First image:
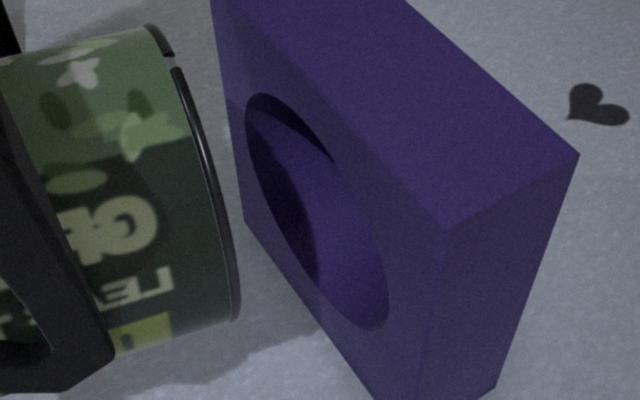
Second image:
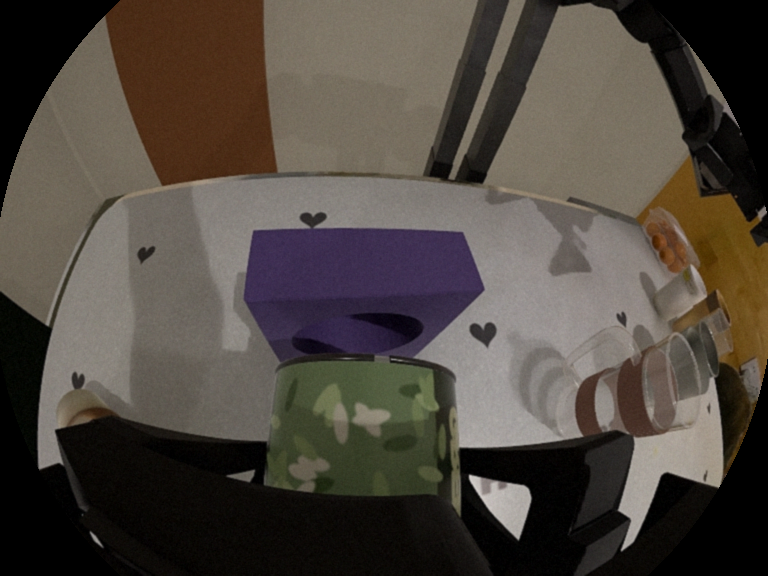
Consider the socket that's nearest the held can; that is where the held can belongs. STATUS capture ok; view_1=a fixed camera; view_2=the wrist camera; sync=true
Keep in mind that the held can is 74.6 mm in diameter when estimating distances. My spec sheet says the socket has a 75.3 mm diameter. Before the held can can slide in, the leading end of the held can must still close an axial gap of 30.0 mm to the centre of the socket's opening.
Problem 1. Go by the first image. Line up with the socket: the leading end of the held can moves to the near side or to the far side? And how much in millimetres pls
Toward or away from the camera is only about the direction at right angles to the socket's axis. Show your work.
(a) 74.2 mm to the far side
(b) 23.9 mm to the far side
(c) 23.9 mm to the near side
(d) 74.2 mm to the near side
The first image: leading end at (192, 174), socket at (310, 214)
The second image: leading end at (365, 382), socket at (358, 339)
Let g be the gap along the axis, d the offset away from the first image's camera, and s the offset downward in the first image
s ≈ -23.1 mm
In the first image it looks 20.9 mm out along the axis: 0.95 g + 0.3 d + 0.02 s = 20.9
In the second image it looks 0.6 mm across the axis (right is positive): -0.71 d + 0.71 s = 0.6
Solving: g = 30.0 mm, d = -23.9 mm
Final answer: b
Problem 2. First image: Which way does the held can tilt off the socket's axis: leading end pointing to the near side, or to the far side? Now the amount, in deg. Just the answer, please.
3 degrees to the near side
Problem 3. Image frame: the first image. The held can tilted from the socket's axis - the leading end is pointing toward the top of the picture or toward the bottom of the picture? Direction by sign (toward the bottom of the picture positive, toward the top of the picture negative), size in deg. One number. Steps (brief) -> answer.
Leading end at (192, 174)
30 mm back along its center line: (66, 208)
If it were straight, that would be at (75, 230)
The difference has a component of 23.7 px toward the top of the picture
At about 4.37 px/mm, that's 23.7 / 4.37 = 5.4 mm
Its rear end leans asin(5.4 / 30) = 10° that way, so its leading end points toward the bottom of the picture
Final answer: 10
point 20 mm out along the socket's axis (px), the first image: (249, 246)
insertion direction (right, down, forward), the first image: [0.84, -0.44, 0.32]
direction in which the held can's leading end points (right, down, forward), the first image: [0.92, -0.27, 0.27]
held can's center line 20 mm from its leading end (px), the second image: (363, 429)
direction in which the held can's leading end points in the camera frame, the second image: [0.01, -0.83, 0.56]
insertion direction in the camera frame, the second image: [-0.15, -0.87, 0.47]
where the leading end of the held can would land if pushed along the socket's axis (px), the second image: (356, 317)
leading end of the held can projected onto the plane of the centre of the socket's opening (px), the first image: (298, 124)
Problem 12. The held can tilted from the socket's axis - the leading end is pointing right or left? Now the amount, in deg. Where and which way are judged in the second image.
9 degrees right
